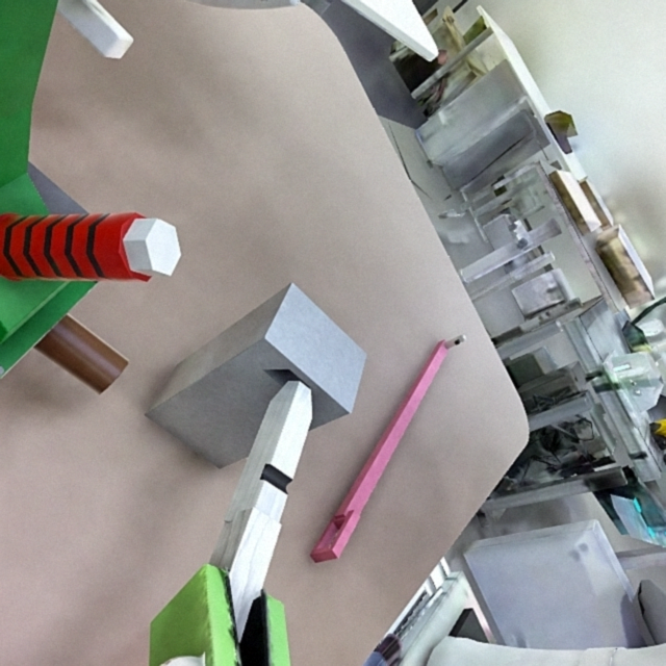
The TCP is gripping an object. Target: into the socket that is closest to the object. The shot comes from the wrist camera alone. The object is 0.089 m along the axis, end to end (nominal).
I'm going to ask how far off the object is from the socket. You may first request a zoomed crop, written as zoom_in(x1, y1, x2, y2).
zoom_in(230, 330, 400, 500)
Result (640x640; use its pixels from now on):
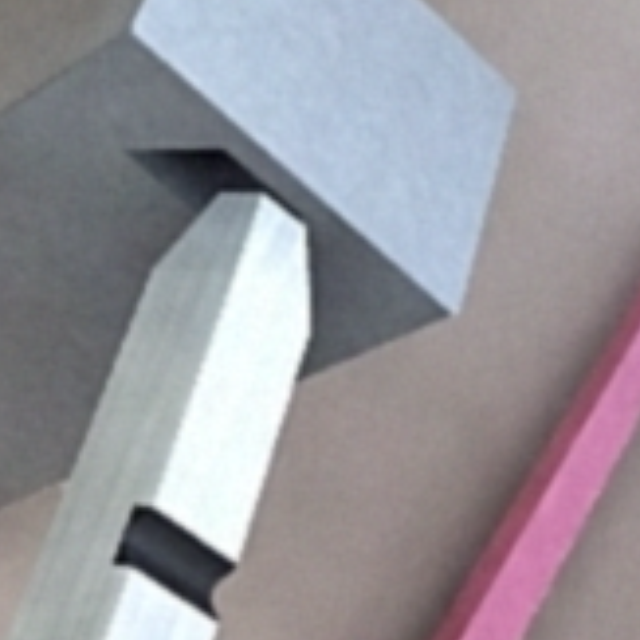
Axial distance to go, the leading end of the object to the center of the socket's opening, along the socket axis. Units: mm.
2.0 mm
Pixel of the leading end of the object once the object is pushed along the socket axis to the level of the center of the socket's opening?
(269, 194)
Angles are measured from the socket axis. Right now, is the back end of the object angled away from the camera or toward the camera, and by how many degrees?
Away from the camera, 3 degrees
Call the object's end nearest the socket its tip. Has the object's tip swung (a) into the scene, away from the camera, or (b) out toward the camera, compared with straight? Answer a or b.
b
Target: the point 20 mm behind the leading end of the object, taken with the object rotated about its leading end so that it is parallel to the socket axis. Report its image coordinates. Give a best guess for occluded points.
(206, 358)
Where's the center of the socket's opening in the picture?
(213, 184)
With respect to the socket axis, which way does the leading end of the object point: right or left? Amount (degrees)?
left, 1 degree
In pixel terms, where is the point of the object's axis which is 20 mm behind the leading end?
(207, 366)
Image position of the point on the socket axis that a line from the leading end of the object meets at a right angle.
(208, 198)
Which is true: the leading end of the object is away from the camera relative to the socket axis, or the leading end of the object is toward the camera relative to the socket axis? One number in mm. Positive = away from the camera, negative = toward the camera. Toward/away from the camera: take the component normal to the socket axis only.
-1.8
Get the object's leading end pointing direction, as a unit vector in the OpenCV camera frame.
[0.23, -0.70, 0.68]
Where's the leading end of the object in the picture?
(263, 208)
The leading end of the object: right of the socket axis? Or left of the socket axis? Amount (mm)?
right, 5.8 mm
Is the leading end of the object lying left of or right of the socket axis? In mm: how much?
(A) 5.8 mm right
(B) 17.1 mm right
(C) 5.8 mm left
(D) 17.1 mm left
A
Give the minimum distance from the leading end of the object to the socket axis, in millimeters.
6.1 mm
